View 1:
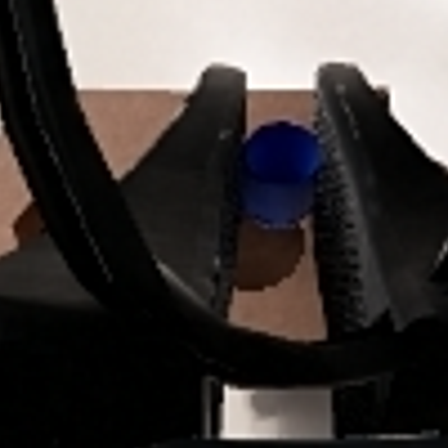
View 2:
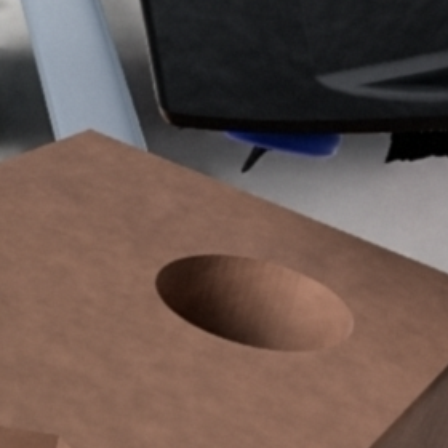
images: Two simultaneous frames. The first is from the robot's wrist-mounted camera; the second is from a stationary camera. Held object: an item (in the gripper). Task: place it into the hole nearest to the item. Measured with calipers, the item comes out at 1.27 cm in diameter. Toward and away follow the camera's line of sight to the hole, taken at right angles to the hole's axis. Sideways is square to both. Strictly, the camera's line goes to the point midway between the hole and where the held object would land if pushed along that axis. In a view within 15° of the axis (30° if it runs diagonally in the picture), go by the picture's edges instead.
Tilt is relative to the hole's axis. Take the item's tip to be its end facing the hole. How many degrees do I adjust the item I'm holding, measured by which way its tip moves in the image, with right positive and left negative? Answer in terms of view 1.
15°
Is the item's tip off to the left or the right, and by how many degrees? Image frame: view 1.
The left, 15°
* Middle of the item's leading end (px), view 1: (277, 202)
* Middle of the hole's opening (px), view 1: (254, 243)
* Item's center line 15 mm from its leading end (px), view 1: (282, 157)
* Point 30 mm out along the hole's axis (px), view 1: (210, 183)
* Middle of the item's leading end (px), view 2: (277, 146)
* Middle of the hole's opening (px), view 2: (255, 300)
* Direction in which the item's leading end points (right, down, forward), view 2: [-0.21, 0.97, 0.12]
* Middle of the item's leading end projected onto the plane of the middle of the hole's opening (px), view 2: (247, 265)
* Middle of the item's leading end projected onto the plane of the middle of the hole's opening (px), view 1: (290, 224)
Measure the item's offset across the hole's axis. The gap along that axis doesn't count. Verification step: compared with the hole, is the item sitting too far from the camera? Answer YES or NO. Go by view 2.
YES
